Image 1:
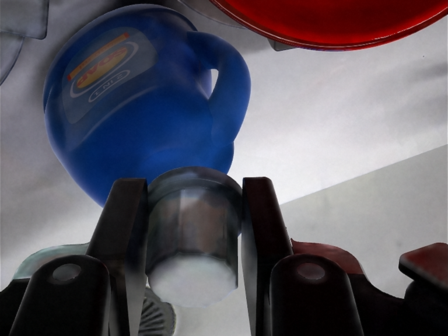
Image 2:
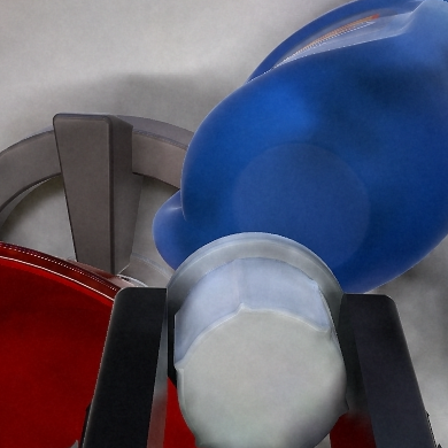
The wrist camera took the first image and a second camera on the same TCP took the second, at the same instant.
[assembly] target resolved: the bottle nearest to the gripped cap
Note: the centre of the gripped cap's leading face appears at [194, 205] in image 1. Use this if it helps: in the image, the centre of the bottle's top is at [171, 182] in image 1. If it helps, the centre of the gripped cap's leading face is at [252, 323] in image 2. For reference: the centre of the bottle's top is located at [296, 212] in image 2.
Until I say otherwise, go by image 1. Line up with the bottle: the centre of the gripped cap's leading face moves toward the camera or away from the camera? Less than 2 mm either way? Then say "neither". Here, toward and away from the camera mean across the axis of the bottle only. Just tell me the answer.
away

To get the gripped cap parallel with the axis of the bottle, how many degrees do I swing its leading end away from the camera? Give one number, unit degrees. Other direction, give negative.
2

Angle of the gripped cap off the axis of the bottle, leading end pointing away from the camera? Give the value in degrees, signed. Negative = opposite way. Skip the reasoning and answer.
-2

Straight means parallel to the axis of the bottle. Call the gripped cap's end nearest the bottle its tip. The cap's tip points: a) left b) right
b

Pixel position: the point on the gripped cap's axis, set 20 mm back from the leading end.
[192, 268]

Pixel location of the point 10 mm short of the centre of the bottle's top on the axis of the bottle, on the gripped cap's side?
[180, 200]

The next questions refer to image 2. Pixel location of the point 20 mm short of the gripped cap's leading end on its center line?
[261, 376]

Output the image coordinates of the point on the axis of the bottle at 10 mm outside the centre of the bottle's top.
[281, 232]

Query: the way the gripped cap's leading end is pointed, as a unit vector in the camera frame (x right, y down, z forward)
[-0.10, -0.22, 0.97]

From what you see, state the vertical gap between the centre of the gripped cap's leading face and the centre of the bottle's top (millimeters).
24.8 mm

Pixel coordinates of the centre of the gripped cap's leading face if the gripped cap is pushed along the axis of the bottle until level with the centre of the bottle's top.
[294, 259]

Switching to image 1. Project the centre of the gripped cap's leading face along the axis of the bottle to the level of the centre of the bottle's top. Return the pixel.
[170, 158]

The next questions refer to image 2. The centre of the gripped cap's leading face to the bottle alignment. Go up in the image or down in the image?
up

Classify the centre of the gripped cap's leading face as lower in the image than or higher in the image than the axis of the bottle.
lower
